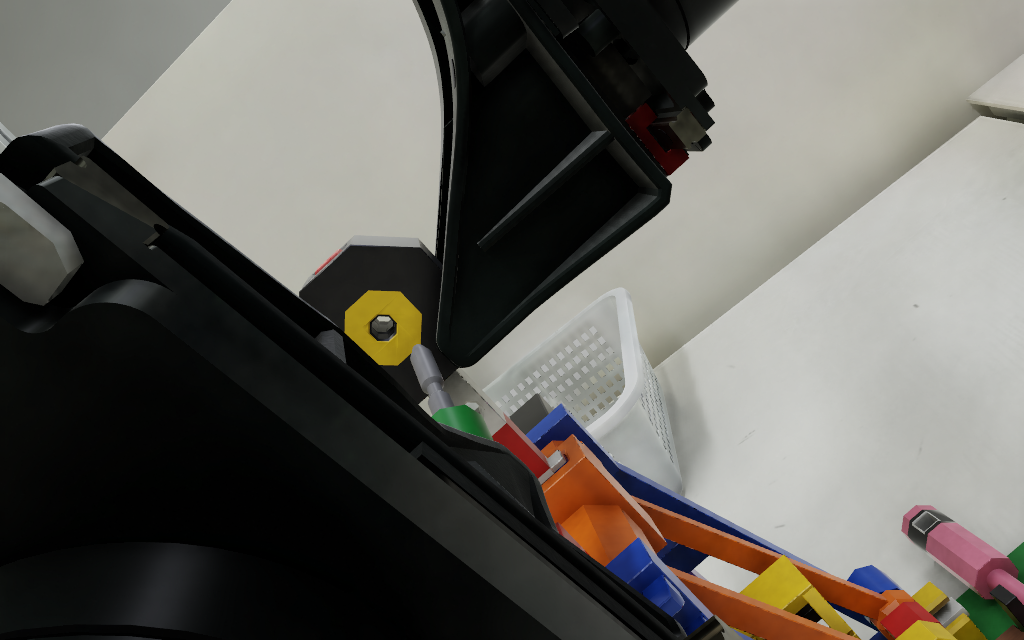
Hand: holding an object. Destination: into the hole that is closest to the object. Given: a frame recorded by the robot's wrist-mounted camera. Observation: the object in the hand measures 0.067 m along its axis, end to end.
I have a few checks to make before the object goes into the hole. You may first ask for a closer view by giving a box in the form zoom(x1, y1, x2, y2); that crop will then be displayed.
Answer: zoom(320, 270, 470, 420)
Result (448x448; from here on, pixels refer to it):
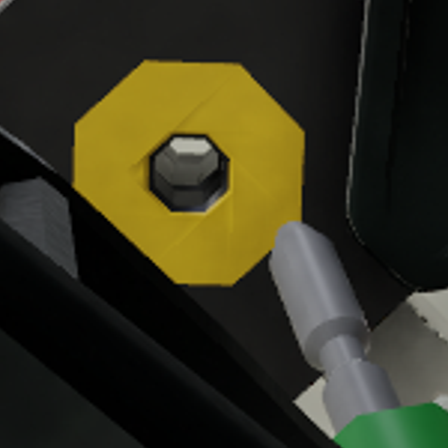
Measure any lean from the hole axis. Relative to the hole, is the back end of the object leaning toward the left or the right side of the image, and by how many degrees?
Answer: Toward the right side, 12 degrees
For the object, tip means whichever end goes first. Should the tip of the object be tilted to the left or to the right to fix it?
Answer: The tip should be tilted to the right.
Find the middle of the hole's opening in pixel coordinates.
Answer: [189, 173]
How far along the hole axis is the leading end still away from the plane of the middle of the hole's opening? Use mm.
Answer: Unclear from nearly end-on: roughly 14 to 40 mm. A look from the side would settle it.
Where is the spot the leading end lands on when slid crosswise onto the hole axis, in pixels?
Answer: [187, 218]
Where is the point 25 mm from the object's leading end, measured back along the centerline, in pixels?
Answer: [364, 410]
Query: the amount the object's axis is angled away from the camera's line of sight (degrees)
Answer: 40 degrees
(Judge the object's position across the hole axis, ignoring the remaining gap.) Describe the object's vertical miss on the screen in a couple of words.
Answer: Too far down
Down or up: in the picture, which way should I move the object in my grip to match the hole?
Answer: up
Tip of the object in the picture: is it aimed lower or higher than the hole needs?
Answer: higher
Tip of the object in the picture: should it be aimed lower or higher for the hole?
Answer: lower
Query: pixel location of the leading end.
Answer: [291, 232]
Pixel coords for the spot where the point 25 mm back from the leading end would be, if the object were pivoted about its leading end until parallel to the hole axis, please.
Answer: [301, 301]
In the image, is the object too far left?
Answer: No
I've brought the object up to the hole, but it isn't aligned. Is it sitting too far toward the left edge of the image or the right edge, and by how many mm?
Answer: The right edge, 9.2 mm
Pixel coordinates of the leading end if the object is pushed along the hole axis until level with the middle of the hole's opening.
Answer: [284, 187]
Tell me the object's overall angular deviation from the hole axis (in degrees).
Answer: 27 degrees
